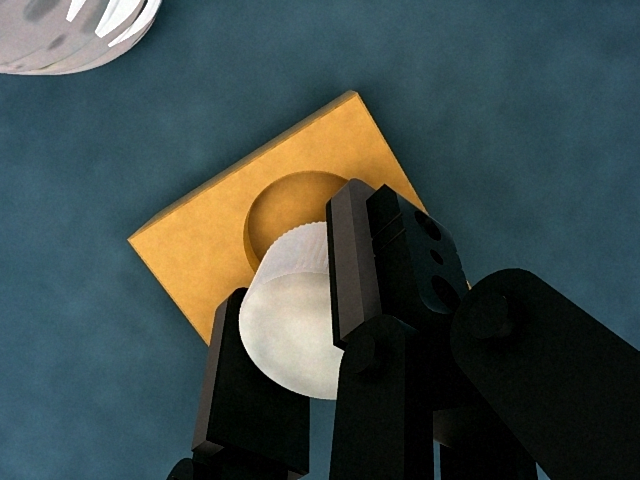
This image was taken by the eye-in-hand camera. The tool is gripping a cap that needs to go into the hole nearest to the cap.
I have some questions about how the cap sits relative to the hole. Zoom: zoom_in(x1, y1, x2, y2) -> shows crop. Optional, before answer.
zoom_in(180, 80, 490, 390)
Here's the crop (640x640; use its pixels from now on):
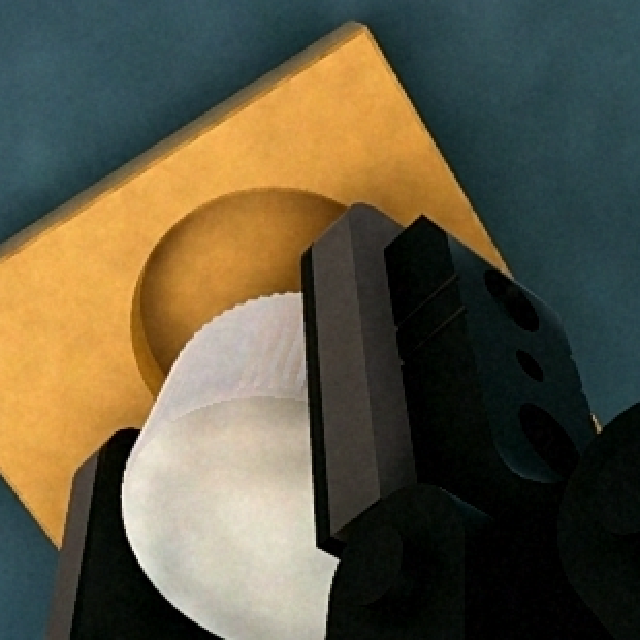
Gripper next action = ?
Tilt the cap's tail end 12 degrees to the right and 14 degrees toward the viewer, pivoting on its leading end. Move the cap 0.48 cm to the left and 0.20 cm toward the viewer. Then slide it straight in.
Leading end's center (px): (318, 428)
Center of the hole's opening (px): (272, 328)
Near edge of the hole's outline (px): (267, 186)
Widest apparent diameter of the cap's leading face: 314 px
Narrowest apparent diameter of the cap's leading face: 252 px
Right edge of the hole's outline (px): (415, 323)
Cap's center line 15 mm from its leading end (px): (290, 520)
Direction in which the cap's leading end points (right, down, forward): [0.19, -0.50, 0.84]
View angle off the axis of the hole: 17 degrees
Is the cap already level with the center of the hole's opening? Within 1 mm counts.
No
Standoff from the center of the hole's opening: 3.02 cm
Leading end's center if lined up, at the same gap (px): (271, 411)
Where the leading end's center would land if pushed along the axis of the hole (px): (310, 341)
